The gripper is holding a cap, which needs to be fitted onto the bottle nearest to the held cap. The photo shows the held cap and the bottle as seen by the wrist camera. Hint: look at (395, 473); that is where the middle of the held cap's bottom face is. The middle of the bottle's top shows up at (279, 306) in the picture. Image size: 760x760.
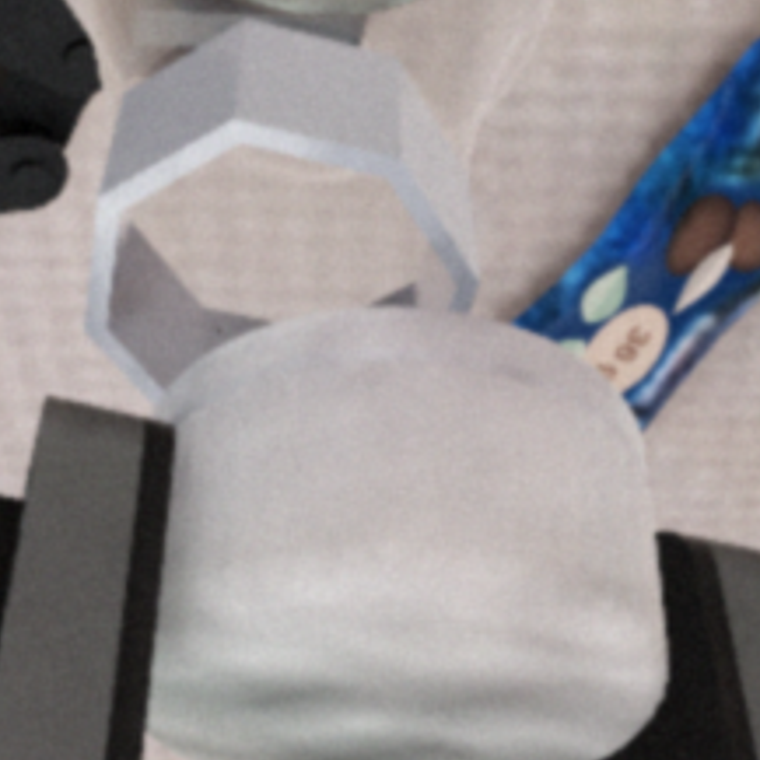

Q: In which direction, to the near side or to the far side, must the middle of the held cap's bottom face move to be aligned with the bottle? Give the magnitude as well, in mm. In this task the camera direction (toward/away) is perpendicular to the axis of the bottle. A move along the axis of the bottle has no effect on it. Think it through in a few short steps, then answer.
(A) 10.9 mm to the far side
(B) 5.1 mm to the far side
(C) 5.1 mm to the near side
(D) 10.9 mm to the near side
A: Leading end at (395, 473), bottle at (279, 306)
Gap along the axis ≈ 10.3 mm
Pushed straight on, it lands at (393, 373)
Its miss has a component of 62.6 px to the far side
Scale that way ≈ 12.21 px/mm
Offset = 62.6 / 12.21 = 5.1 mm
Answer: C
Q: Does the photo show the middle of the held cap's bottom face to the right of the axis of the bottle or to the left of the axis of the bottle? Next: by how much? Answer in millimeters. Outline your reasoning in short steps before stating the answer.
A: Leading end at (395, 473), bottle at (279, 306)
Gap along the axis ≈ 10.3 mm
Pushed straight on, it lands at (393, 373)
Its miss has a component of 114.7 px right
Scale that way ≈ 14.93 px/mm
Offset = 114.7 / 14.93 = 7.7 mm
Answer: 7.7 mm right
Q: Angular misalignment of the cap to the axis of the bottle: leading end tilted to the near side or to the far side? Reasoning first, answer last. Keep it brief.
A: If it were straight, the cap would be seen about 42° from end-on
It's seen about 55° from end-on
Its tail end leans 55 - 42 = 13° to the far side, so its leading end points to the near side
Answer: Near side
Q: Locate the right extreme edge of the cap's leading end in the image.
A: (637, 483)
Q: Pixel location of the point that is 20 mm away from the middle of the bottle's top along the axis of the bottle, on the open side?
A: (264, 518)
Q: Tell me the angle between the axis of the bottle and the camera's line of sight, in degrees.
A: 35
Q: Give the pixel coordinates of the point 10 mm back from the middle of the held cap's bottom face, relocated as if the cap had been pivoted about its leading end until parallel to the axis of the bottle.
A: (398, 588)
